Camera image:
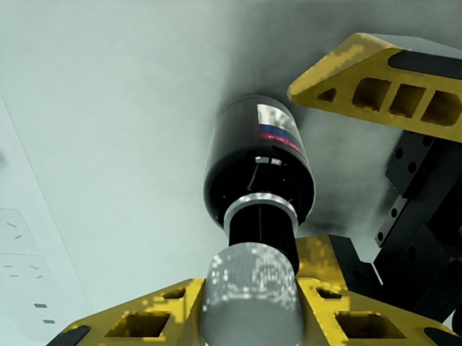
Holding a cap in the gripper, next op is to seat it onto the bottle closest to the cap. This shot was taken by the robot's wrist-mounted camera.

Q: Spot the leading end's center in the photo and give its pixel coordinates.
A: x=250, y=277
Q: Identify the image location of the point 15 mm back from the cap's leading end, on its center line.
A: x=250, y=317
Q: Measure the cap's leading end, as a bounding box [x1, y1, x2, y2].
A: [206, 242, 293, 308]
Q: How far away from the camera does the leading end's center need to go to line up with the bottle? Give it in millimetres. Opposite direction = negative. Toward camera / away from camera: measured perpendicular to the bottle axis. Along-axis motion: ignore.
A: -0.4
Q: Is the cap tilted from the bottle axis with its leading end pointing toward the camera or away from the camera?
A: away
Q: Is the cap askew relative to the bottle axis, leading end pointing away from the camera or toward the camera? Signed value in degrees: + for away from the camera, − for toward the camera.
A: 10
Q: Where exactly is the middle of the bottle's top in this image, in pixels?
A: x=263, y=266
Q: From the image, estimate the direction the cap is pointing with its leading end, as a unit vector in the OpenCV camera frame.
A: [0.04, -0.41, 0.91]
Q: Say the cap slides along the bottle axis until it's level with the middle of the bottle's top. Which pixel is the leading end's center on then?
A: x=249, y=267
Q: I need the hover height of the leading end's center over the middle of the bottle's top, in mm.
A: 3.7 mm
